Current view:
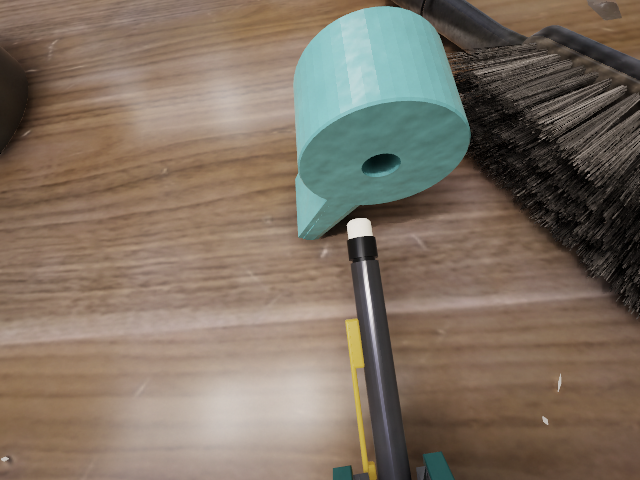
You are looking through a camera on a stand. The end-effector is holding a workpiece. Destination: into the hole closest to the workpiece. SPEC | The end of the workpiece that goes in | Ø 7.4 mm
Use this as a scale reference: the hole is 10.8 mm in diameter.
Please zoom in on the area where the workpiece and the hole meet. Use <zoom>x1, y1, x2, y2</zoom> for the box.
<zoom>270, 100, 480, 310</zoom>
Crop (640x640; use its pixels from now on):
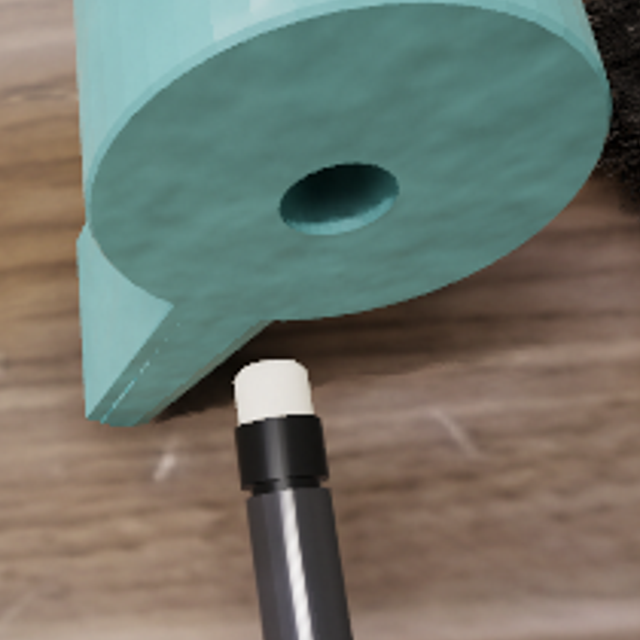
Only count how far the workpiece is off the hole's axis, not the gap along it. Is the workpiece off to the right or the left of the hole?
It's off to the left.
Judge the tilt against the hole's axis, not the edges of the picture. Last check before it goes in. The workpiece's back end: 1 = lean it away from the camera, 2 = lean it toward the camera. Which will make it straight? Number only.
2
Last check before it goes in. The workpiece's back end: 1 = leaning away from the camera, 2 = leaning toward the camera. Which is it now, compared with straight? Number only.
1
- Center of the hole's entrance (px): (338, 200)
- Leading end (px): (269, 368)
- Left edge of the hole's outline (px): (278, 212)
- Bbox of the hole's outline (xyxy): [279, 163, 398, 234]
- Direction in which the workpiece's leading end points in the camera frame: [-0.11, -0.97, 0.21]
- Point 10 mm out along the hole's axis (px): (355, 297)
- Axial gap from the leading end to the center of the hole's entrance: 15.8 mm
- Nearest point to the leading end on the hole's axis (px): (365, 357)
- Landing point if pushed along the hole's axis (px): (248, 212)
